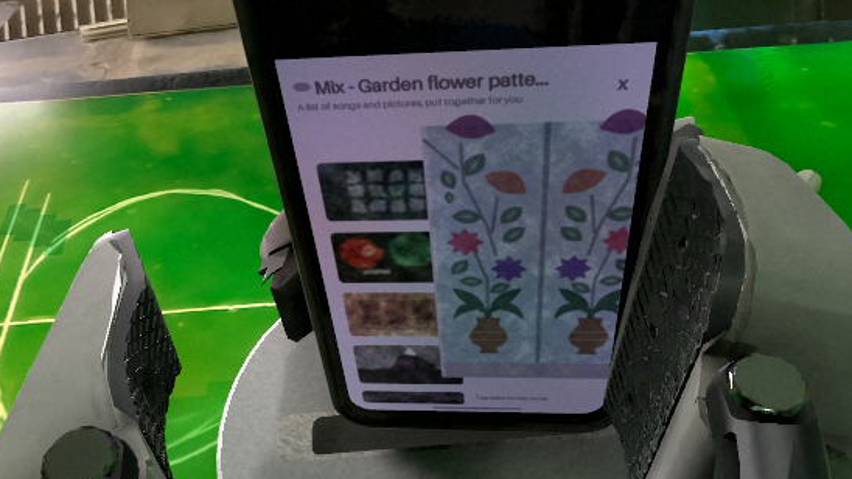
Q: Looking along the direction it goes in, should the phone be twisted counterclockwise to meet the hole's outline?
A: Yes.

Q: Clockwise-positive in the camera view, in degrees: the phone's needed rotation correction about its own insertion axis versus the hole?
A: -9.0°

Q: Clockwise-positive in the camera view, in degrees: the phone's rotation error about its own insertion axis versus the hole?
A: 9.0°

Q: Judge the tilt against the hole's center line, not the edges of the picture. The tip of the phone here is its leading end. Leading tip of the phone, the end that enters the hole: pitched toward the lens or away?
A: Toward the lens

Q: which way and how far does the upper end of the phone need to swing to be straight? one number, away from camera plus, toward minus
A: -5.0°

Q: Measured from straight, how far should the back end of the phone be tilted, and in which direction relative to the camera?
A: 5.0°, toward the camera

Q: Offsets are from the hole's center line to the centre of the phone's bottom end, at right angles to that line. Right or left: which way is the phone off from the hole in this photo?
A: It's off to the right.

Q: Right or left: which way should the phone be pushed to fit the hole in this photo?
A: It should be pushed to the left.

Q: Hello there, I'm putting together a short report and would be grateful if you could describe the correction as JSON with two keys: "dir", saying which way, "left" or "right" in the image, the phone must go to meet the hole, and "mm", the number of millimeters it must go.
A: {"dir": "left", "mm": 6}

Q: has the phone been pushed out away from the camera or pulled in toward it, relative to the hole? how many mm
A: pushed out away from the camera, 1 mm

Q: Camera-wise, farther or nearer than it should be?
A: Farther

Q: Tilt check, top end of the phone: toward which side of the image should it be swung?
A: Right

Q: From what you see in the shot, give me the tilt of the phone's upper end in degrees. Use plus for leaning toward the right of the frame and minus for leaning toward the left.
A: -3.5°
